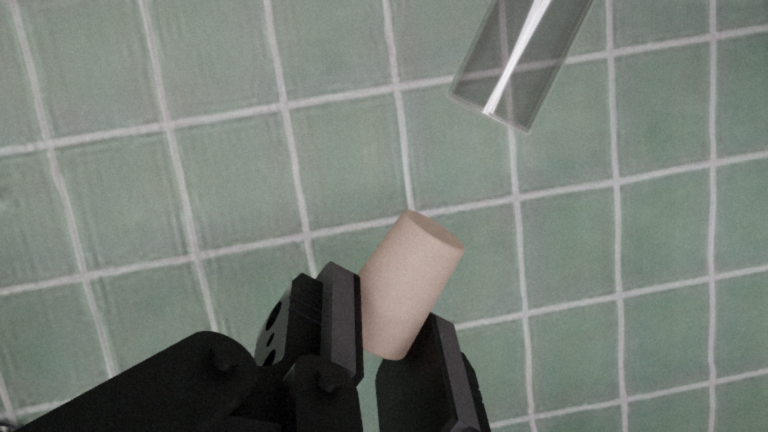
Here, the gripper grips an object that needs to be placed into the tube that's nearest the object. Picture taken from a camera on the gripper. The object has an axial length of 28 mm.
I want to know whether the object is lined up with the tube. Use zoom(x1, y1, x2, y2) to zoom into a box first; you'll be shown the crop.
zoom(240, 12, 660, 432)
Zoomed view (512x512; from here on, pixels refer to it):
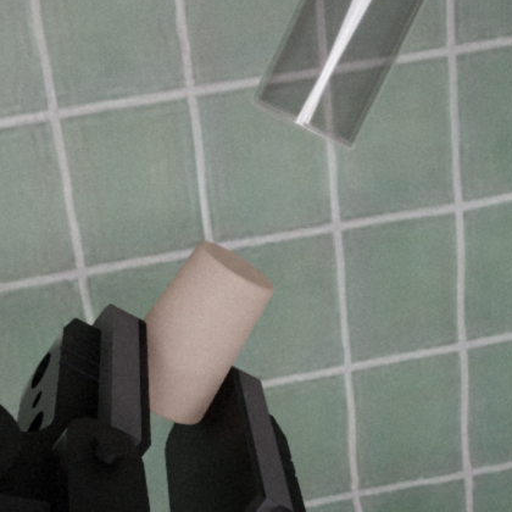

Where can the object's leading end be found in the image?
[238, 264]

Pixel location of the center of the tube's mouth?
[300, 126]

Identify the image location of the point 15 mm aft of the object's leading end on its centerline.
[192, 334]

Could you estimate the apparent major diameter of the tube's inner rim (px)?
100

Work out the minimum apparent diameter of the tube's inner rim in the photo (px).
4

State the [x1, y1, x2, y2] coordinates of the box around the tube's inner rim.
[255, 105, 345, 148]

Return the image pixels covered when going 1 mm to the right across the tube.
5.8

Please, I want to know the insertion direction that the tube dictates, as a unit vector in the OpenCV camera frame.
[0.41, -0.89, -0.20]

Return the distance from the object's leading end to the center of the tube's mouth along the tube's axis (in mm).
25.5

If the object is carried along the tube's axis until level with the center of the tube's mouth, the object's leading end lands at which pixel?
[303, 129]

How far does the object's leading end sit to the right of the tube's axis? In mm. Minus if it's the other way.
0.6

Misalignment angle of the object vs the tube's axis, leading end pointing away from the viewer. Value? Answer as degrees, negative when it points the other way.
0

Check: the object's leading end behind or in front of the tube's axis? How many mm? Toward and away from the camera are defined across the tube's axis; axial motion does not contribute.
Hard to tell from this view: somewhere between 11.0 mm in front and 12.0 mm behind. I'd look again from closer, or from another side.
